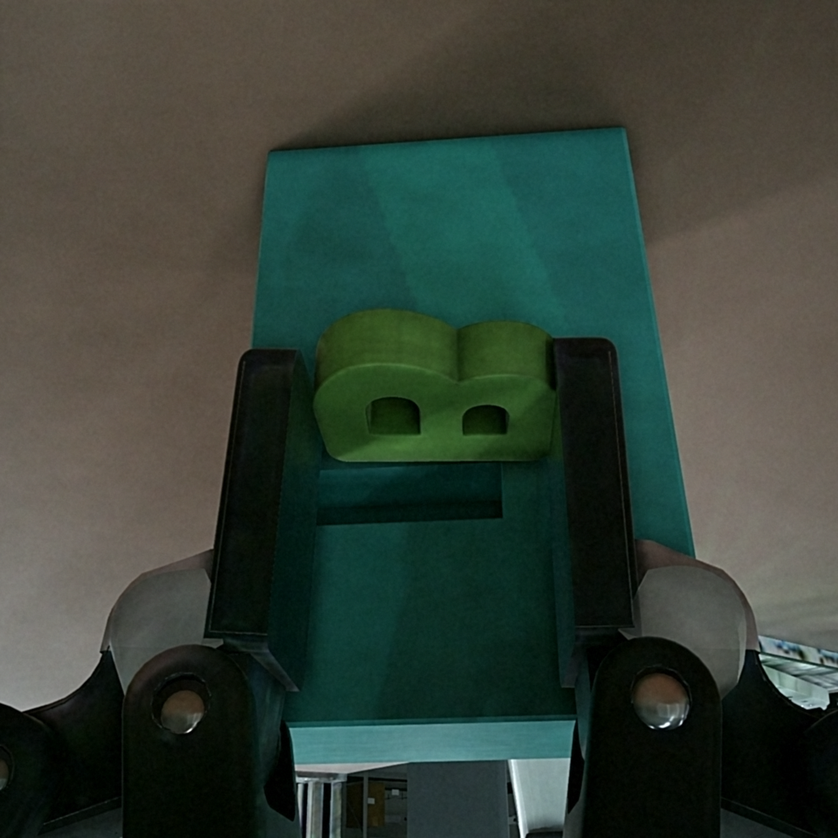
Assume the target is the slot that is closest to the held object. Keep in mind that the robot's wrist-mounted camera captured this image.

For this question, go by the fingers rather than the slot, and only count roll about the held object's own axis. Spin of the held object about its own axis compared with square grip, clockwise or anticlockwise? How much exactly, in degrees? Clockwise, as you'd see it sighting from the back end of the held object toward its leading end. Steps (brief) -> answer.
Across its leading end, its midline runs from (334, 436) to (545, 435)
Square in the fingers, that would run from (334, 436) to (545, 435)
So it's rolled about 0°
Final answer: 0°

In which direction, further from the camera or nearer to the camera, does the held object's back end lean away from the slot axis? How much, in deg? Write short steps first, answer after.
If it were straight, the held object would be seen about 27° from end-on
It's seen about 28° from end-on
Its back end leans 28 - 27 = 1° further from the camera, so its leading end points nearer to the camera
Final answer: 1° further

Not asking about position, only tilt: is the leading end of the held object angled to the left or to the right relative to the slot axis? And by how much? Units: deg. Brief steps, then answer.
Leading end at (439, 436)
20 mm back along its center line: (439, 358)
If it were straight, that would be at (429, 362)
The difference has a component of 10.3 px to the right
At about 8.25 px/mm, that's 10.3 / 8.25 = 1.2 mm
Its back end leans asin(1.2 / 20) = 3° that way, so its leading end points to the left
Final answer: 3° left

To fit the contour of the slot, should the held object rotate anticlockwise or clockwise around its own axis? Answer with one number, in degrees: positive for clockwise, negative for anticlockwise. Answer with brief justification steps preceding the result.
Across its leading end, its midline runs from (334, 436) to (545, 435)
Matched to the slot, that would run from (334, 438) to (545, 434)
So it's rolled about 1° clockwise
Final answer: -1

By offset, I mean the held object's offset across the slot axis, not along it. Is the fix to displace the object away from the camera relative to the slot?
No

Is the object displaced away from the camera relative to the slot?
Yes

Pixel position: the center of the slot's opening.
(396, 494)

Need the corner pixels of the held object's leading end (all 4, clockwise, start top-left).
(335, 411), (543, 410), (547, 461), (332, 462)

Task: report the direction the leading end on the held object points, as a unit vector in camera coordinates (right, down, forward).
[0.02, 0.49, 0.87]

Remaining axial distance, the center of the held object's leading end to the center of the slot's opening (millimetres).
10.4 mm

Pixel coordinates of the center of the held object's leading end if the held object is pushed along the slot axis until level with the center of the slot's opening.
(443, 466)
